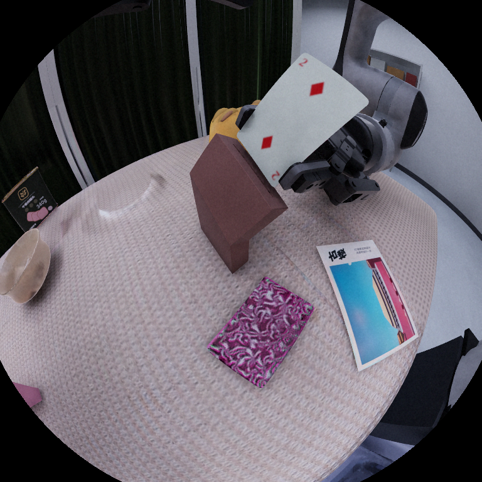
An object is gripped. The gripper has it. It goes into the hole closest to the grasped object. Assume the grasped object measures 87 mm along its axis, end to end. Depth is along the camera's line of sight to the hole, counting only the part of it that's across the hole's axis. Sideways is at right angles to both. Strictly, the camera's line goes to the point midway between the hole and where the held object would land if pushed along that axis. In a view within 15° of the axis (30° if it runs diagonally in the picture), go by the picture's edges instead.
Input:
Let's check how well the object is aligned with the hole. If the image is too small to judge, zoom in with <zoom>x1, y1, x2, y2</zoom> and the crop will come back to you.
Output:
<zoom>200, 70, 420, 290</zoom>
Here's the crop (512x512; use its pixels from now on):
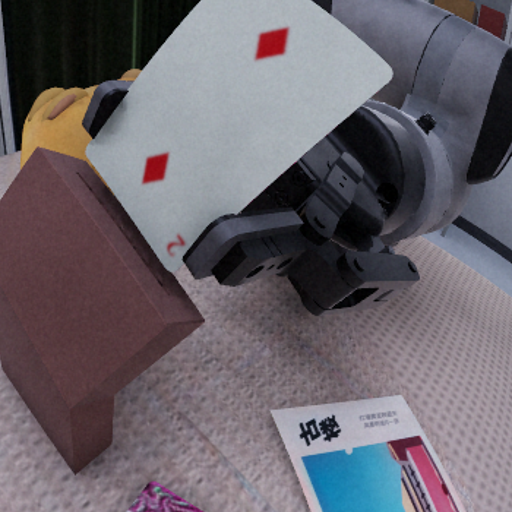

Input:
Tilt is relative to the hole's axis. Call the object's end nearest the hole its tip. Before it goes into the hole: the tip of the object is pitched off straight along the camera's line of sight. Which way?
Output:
Away from the lens

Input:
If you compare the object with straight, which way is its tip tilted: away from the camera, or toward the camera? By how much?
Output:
Away from the camera, 8 degrees

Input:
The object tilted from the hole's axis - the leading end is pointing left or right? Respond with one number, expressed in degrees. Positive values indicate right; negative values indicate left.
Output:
+2

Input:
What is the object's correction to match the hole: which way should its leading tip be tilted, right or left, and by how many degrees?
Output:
Left, 2 degrees
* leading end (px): (124, 207)
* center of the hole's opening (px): (119, 227)
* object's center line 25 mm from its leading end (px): (171, 152)
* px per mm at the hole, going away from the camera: 1.1
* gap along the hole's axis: 6 mm
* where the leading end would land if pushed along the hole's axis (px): (111, 220)
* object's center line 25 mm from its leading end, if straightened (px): (175, 152)
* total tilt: 8°
